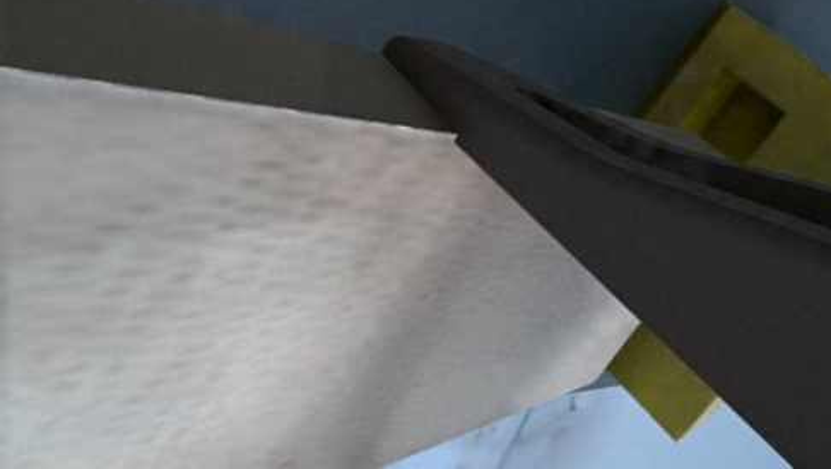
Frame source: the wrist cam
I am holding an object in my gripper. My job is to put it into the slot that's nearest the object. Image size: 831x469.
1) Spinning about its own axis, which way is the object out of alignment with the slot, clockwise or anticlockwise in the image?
It's out anticlockwise.

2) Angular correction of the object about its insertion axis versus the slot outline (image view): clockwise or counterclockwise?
clockwise

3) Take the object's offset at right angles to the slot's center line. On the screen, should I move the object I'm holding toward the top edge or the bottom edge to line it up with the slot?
top

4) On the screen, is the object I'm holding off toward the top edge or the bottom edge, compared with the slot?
bottom

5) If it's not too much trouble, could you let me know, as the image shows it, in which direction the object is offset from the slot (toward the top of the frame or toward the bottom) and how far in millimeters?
Toward the bottom of the frame, 15.2 mm

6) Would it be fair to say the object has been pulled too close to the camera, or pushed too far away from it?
pushed
